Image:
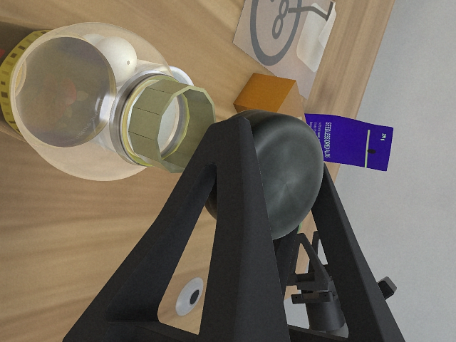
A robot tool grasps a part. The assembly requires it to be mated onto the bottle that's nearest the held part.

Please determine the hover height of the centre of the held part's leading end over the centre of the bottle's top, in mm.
32
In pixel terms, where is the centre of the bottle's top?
(188, 130)
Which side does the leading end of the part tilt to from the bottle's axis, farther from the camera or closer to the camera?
Farther
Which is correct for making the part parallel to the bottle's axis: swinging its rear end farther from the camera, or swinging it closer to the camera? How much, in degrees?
18° farther
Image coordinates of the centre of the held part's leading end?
(248, 169)
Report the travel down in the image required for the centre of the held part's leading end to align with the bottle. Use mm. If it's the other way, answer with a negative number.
-7
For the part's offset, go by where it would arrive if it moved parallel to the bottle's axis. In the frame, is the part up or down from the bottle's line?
It's down from the line in the frame.
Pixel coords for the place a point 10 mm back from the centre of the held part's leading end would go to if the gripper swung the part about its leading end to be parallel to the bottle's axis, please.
(273, 177)
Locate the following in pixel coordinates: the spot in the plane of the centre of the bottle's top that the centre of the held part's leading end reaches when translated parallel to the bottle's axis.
(181, 146)
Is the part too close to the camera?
Yes.
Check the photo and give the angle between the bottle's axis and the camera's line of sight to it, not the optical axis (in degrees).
51
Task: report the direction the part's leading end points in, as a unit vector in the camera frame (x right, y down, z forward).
[-0.60, -0.24, 0.76]
